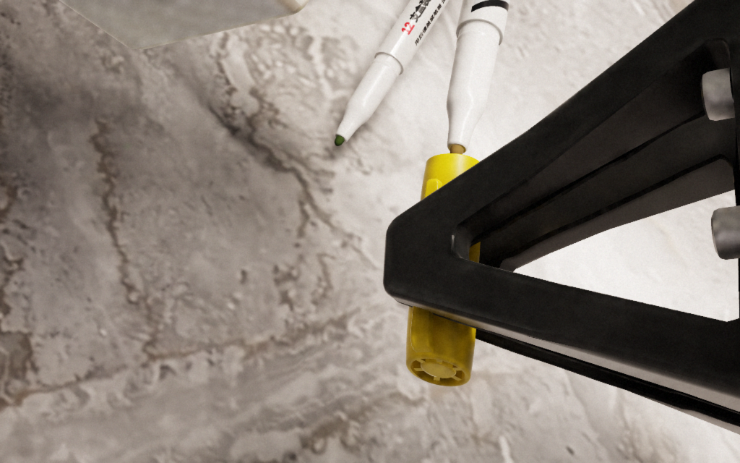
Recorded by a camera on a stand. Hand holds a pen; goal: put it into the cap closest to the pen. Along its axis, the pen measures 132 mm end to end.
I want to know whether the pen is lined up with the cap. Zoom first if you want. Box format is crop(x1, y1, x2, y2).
crop(390, 0, 570, 180)
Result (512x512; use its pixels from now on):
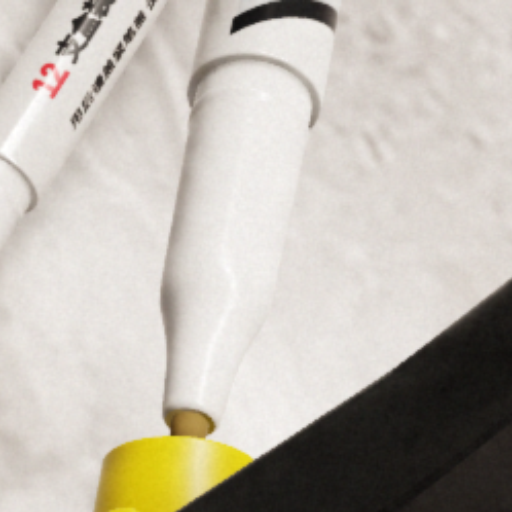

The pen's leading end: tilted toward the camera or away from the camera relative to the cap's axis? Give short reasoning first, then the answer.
Leading end at (183, 454)
30 mm back along its center line: (249, 125)
If it were straight, that would be at (213, 73)
The difference has a component of 42.0 px away from the camera
At about 7.45 px/mm, that's 42.0 / 7.45 = 5.6 mm
Its tail end leans asin(5.6 / 30) = 11° that way, so its leading end points toward the camera
=> toward

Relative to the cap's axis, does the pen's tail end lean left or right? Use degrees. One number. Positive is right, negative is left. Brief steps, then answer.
Leading end at (183, 454)
30 mm back along its center line: (249, 125)
If it were straight, that would be at (213, 73)
The difference has a component of 40.4 px right
At about 13.81 px/mm, that's 40.4 / 13.81 = 2.9 mm
Its tail end leans asin(2.9 / 30) = 6° that way, so its leading end points left
=> 6
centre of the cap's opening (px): (181, 468)
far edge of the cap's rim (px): (179, 496)
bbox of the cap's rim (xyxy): [113, 439, 252, 497]
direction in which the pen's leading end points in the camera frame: [-0.21, 0.85, -0.49]
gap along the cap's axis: 1.1 mm
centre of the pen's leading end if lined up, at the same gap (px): (182, 454)
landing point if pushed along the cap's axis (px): (182, 469)
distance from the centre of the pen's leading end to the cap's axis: 0.1 mm
